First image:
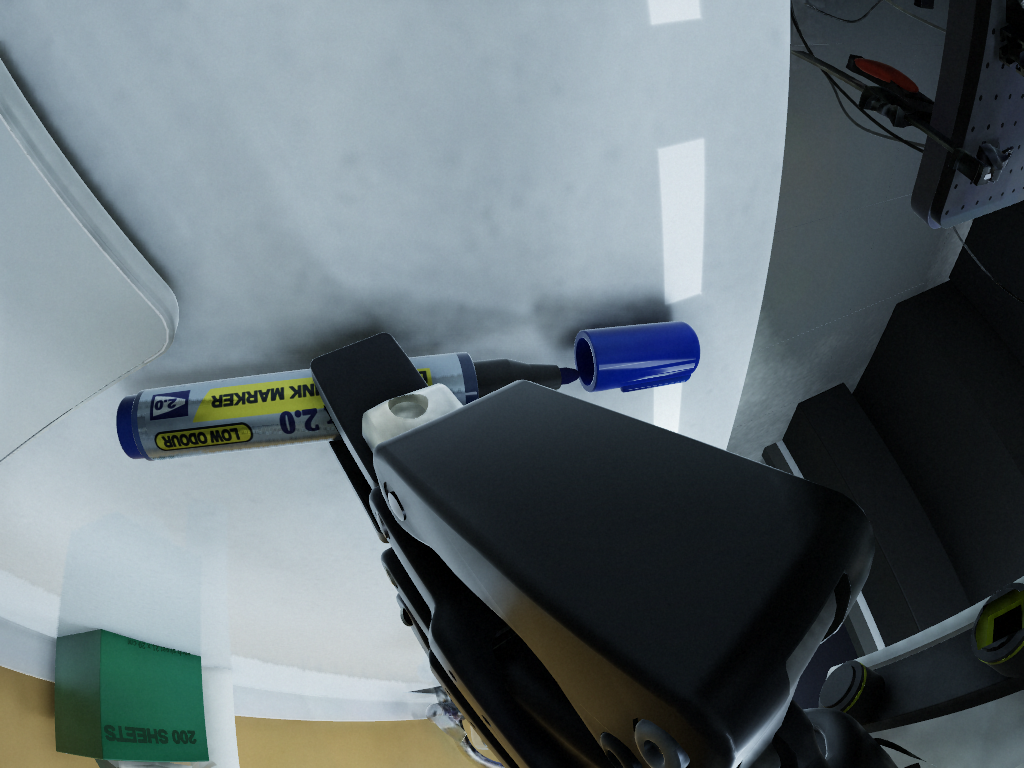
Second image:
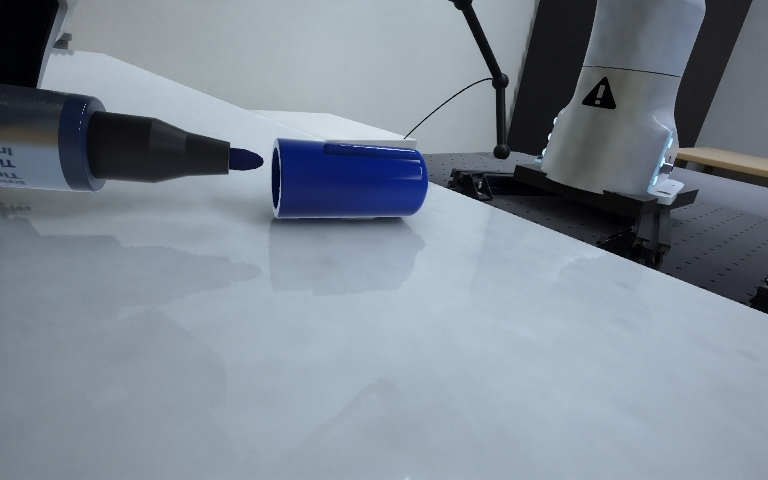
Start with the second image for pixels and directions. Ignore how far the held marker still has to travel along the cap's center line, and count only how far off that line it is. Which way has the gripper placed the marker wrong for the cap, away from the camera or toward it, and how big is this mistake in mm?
Toward the camera, 1.5 mm.
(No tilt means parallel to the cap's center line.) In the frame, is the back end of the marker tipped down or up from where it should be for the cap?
up
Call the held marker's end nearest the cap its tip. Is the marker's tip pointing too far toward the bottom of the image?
Yes
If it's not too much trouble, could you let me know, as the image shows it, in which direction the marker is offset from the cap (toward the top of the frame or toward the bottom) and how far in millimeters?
Toward the top of the frame, 3.5 mm
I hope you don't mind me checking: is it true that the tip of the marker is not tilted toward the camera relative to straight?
No
